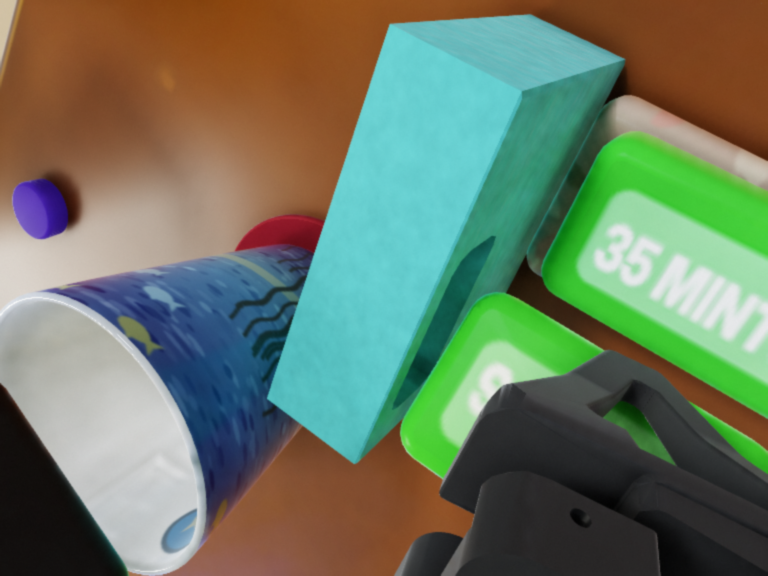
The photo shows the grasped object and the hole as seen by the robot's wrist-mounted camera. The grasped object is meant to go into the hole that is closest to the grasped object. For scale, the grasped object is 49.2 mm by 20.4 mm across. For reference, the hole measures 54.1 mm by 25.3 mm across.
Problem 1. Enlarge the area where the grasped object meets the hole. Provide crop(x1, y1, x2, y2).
crop(180, 126, 630, 576)
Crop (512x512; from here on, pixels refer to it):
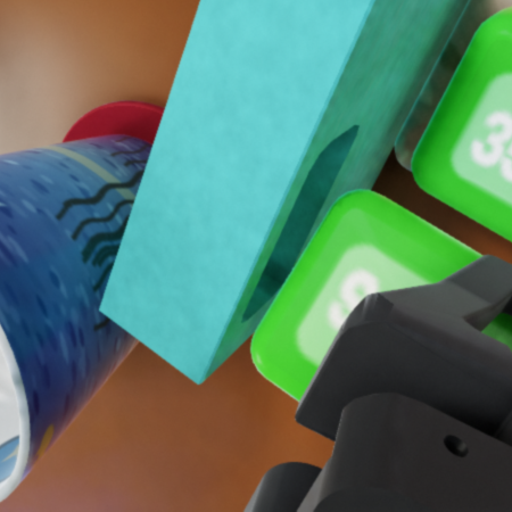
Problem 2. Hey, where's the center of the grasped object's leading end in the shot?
[298, 267]
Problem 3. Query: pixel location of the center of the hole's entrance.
[298, 226]
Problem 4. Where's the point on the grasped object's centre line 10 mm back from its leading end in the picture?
[334, 291]
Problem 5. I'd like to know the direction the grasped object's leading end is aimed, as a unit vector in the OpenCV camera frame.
[-0.80, -0.51, 0.30]
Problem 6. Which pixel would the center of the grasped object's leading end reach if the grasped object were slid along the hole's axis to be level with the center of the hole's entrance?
[280, 255]
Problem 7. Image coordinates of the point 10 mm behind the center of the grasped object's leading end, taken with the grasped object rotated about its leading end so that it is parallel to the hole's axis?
[334, 291]
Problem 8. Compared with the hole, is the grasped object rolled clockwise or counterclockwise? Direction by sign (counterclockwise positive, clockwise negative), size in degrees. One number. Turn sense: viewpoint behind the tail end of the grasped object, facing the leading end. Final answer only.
-28
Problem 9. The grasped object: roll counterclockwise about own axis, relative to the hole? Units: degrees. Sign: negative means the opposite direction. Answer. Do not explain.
-28
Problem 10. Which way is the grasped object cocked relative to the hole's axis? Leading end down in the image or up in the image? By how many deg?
0°
